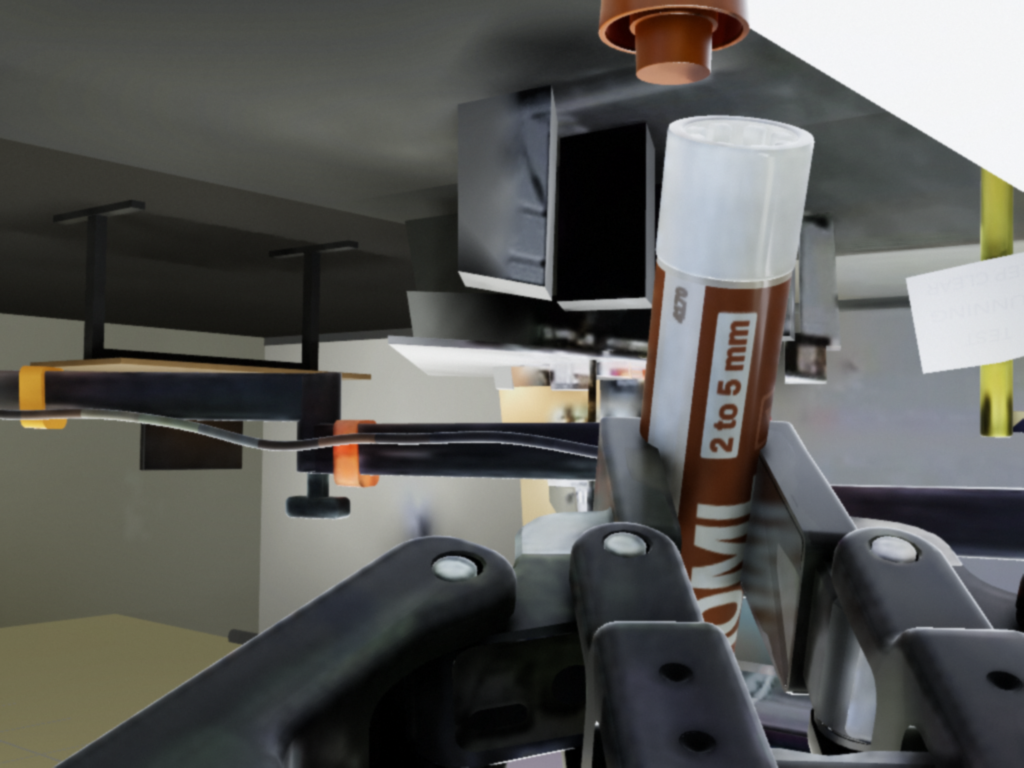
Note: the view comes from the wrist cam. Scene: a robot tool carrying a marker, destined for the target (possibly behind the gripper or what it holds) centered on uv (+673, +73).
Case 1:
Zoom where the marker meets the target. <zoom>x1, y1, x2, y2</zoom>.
<zoom>570, 0, 990, 420</zoom>
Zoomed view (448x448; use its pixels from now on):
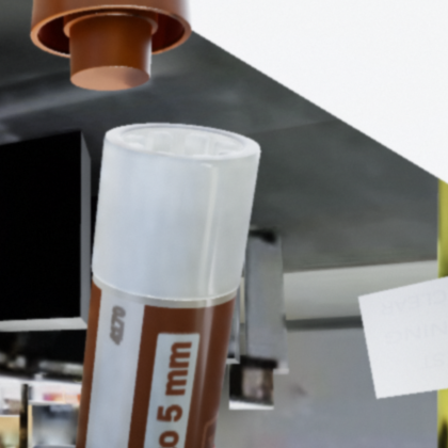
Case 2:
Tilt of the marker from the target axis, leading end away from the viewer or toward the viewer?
toward
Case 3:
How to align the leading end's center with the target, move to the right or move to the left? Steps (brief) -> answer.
Leading end at [182, 139], target at [110, 78]
Gap along the axis ≈ 7.4 mm
Pushed straight on, it lands at [182, 76]
Its miss has a component of 72.4 px to the right
Scale that way ≈ 8.74 px/mm
Offset = 72.4 / 8.74 = 8.3 mm
Answer: left
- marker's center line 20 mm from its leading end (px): [161, 302]
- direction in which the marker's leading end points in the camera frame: [0.04, -0.90, -0.43]
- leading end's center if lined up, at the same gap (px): [109, 141]
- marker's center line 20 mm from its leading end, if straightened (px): [181, 312]
